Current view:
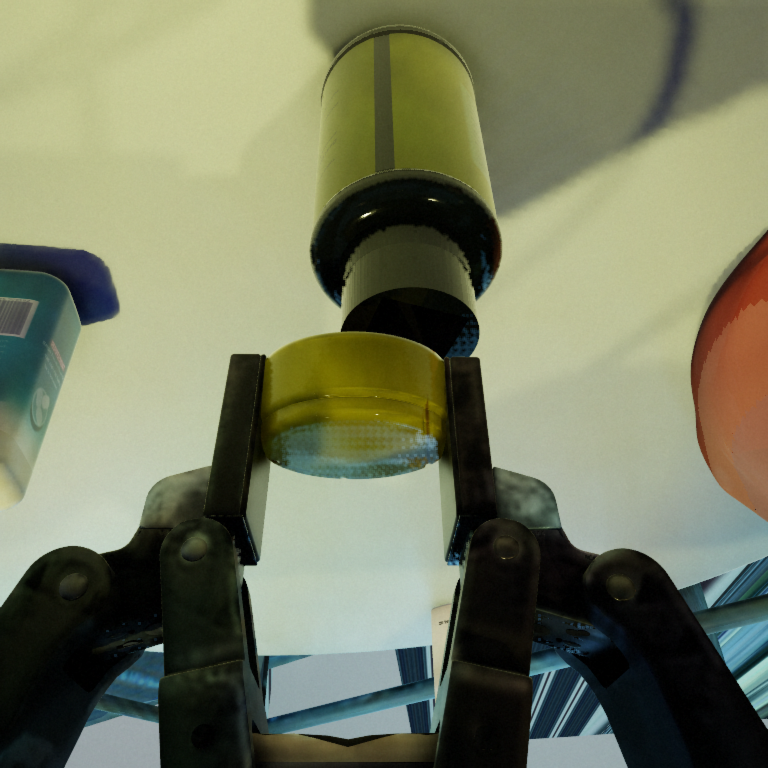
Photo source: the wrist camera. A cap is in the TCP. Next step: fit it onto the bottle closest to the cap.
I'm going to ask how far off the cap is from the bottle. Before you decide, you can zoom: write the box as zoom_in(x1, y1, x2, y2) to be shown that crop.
zoom_in(130, 180, 550, 600)
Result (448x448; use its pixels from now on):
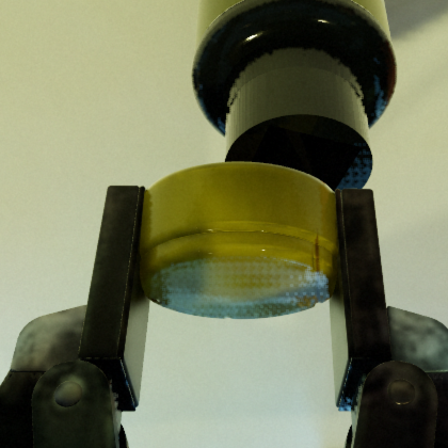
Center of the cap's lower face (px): [239, 210]
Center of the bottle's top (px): [298, 168]
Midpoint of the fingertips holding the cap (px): [240, 213]
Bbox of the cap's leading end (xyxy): [139, 161, 338, 248]
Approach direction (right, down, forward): [-0.02, -0.78, 0.62]
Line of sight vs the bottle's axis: 48°
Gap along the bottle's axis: 15.3 mm
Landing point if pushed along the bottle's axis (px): [240, 154]
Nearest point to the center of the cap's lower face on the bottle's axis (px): [301, 223]
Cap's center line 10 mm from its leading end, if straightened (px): [239, 250]
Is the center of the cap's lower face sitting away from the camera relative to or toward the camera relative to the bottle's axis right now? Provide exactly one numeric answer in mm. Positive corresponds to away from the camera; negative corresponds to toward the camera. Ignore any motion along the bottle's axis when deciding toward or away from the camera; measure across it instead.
-4.7
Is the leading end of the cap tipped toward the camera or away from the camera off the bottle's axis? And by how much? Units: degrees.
13° toward
